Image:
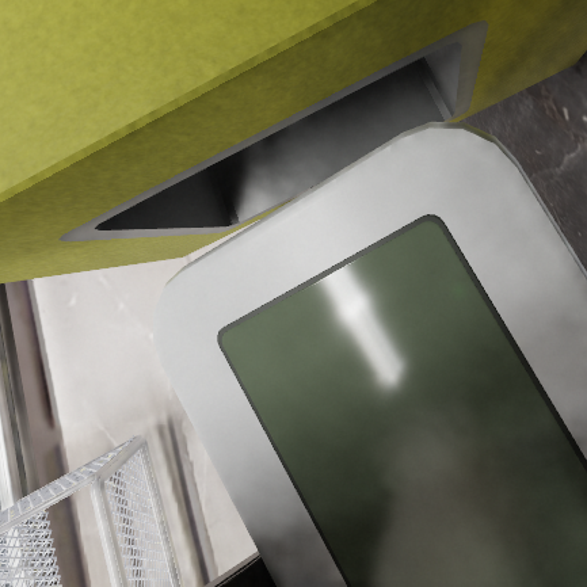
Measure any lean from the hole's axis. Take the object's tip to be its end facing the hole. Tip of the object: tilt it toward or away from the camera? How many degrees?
Away, 8.9°
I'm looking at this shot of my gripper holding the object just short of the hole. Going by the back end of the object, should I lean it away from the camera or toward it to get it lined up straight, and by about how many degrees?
Toward the camera, 8.9°
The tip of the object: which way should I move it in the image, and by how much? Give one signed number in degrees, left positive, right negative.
-7.2°
